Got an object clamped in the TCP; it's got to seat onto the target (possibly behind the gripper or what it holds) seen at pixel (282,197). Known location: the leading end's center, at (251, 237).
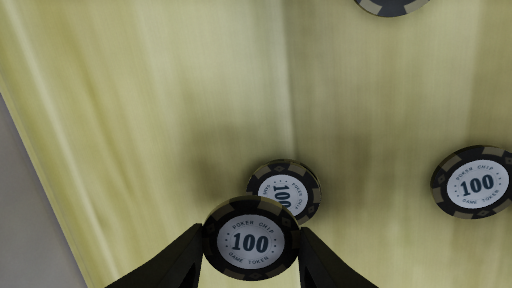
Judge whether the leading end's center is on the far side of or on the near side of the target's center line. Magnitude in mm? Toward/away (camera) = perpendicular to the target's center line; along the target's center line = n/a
2.3 mm to the near side

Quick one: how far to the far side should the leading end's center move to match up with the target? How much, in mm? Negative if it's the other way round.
2.3

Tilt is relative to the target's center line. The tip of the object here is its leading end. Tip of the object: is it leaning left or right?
Left.

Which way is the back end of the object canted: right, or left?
It's canted right.
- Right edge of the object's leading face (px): (299, 242)
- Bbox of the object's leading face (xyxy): [202, 194, 300, 275]
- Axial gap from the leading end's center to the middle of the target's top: 38.7 mm
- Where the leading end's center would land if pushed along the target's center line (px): (262, 189)
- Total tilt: 7°
